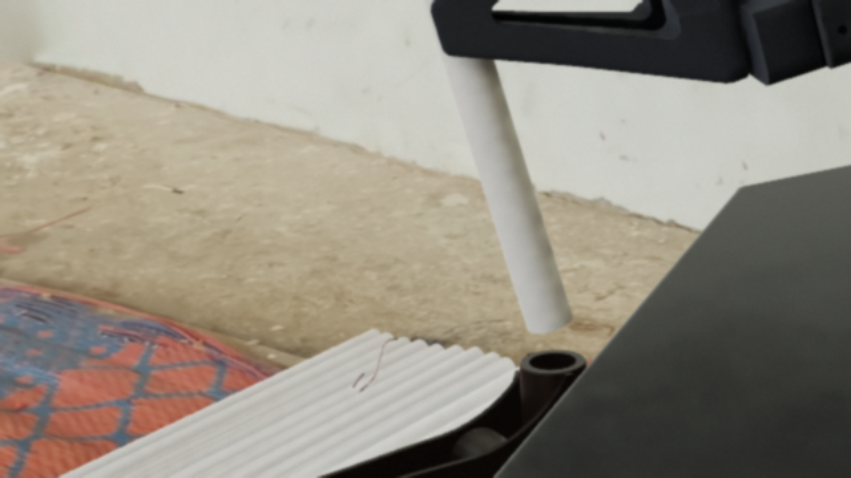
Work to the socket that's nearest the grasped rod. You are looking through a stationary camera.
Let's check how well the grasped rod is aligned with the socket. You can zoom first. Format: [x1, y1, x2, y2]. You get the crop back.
[400, 90, 710, 400]
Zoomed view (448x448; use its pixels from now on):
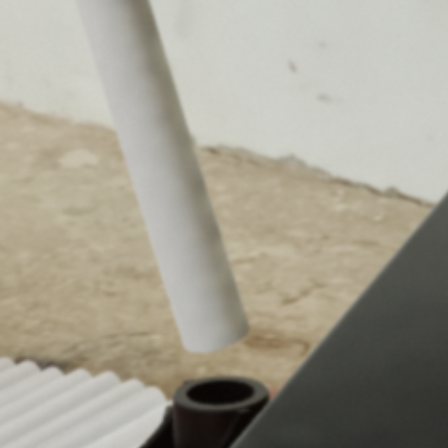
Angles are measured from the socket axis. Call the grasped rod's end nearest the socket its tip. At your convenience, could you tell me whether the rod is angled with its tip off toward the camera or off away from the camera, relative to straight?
Away
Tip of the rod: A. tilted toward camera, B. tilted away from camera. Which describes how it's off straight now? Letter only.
B
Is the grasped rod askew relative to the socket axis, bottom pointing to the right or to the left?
Right
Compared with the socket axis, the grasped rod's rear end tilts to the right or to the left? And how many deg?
13° left
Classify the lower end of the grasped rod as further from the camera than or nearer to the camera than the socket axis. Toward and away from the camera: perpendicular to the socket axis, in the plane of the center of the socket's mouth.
Nearer
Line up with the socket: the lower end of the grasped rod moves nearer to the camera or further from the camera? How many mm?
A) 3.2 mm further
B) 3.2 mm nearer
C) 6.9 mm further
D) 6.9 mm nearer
A
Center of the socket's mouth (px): (220, 393)
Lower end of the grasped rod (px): (216, 337)
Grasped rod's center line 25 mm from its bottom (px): (180, 221)
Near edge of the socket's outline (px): (221, 405)
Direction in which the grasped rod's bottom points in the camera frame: [0.30, 0.91, 0.30]
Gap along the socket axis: 13.0 mm
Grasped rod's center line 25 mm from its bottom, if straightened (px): (208, 215)
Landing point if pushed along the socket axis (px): (220, 399)
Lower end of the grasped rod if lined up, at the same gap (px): (216, 331)
